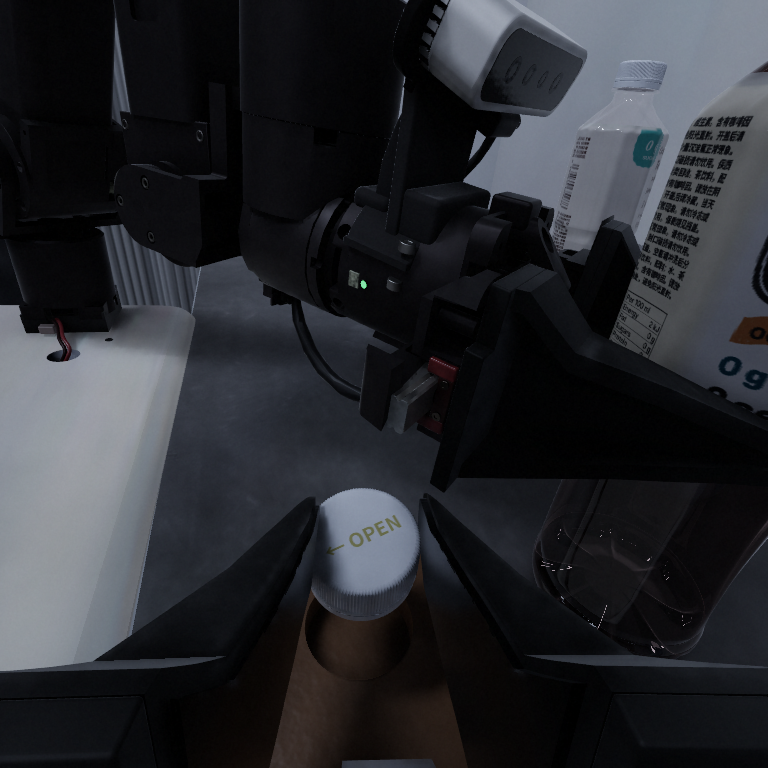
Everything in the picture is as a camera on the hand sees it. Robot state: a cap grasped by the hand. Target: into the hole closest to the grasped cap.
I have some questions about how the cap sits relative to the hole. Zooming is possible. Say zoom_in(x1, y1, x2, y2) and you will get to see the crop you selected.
zoom_in(200, 440, 500, 740)
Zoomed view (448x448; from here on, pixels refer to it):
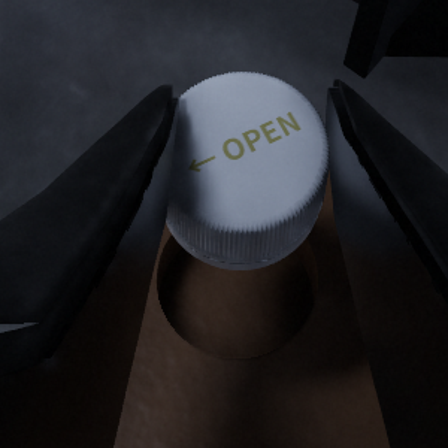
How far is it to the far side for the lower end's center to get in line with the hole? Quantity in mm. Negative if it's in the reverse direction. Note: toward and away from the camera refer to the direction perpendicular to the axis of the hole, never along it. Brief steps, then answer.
Lower end at (241, 184), hole at (238, 271)
Gap along the axis ≈ 25.6 mm
Pushed straight in, it lands at (235, 266)
Its miss has a component of 4.7 px to the far side
Scale that way ≈ 4.77 px/mm
Offset = 4.7 / 4.77 = 1.0 mm
Final answer: -1.0
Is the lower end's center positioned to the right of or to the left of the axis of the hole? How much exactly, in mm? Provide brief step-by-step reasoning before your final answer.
Lower end at (241, 184), hole at (238, 271)
Gap along the axis ≈ 25.6 mm
Pushed straight in, it lands at (235, 266)
Its miss has a component of 2.6 px left
Scale that way ≈ 4.91 px/mm
Offset = 2.6 / 4.91 = 0.5 mm
Final answer: 0.5 mm left
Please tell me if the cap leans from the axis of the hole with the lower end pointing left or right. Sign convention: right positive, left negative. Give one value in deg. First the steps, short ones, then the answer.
Lower end at (241, 184)
10 mm back along its center line: (242, 157)
If it were straight, that would be at (244, 147)
The difference has a component of 0.5 px left
At about 5.69 px/mm, that's 0.5 / 5.69 = 0.1 mm
Its tail end leans asin(0.1 / 10) = 1° that way, so its lower end points right
Final answer: 1
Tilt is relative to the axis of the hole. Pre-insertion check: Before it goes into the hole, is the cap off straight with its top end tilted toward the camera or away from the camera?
Its top end is tilted 11° toward the camera.
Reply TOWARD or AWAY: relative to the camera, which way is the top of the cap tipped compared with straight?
TOWARD
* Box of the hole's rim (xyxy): [156, 201, 317, 358]
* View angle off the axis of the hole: 31°
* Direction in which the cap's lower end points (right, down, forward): [-0.06, 0.75, 0.66]
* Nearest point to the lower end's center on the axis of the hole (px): (244, 189)
